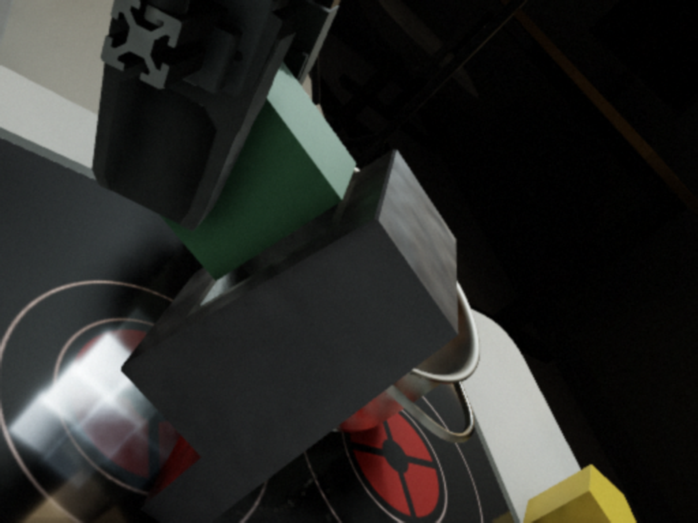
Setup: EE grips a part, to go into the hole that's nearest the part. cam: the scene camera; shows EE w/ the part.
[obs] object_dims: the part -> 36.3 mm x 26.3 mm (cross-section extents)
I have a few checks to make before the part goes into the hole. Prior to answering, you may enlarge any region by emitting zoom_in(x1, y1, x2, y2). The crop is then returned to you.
zoom_in(100, 80, 490, 470)
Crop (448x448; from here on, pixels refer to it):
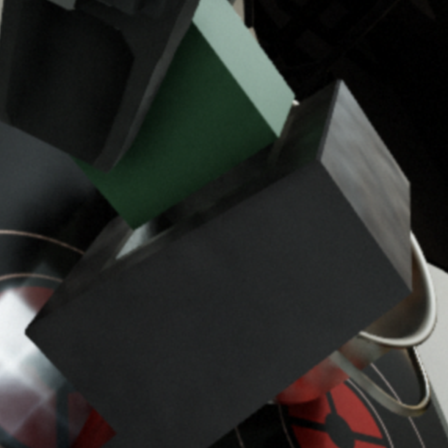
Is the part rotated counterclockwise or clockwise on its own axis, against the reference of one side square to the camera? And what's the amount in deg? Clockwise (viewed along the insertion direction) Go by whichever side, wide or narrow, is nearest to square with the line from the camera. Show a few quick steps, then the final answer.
Across its leading end, its midline runs from (152, 203) to (288, 115)
Square to the camera, that would run from (147, 215) to (286, 108)
So it's rolled about 23° clockwise
Answer: 23° clockwise
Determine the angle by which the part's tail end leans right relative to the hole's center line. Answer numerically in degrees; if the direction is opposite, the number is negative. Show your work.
Leading end at (217, 161)
10 mm back along its center line: (187, 122)
If it were straight, that would be at (188, 122)
The difference has a component of 0.8 px left
At about 4.93 px/mm, that's 0.8 / 4.93 = 0.2 mm
Its tail end leans asin(0.2 / 10) = 1° that way, so its leading end points right
Answer: -1
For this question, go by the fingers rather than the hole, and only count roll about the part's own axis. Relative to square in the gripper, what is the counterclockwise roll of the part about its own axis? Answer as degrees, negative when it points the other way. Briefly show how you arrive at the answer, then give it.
Across its leading end, its midline runs from (152, 203) to (288, 115)
Square in the fingers, that would run from (153, 202) to (287, 116)
So it's rolled about 2° counterclockwise
Answer: +2
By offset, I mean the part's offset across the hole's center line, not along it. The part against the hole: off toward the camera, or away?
toward the camera
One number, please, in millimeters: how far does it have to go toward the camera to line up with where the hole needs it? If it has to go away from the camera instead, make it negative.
-2.5 mm
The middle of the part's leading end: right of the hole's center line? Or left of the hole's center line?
Right
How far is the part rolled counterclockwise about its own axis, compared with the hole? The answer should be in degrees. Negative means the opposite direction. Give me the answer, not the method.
+1
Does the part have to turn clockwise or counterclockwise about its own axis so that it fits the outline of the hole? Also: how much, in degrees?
1° clockwise
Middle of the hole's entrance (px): (201, 189)
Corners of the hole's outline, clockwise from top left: (154, 202), (282, 123), (261, 173), (114, 260)
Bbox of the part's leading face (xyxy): [133, 96, 295, 231]
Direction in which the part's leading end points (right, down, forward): [0.58, 0.76, 0.29]
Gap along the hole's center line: 3.2 mm
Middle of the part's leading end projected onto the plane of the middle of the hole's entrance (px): (226, 173)
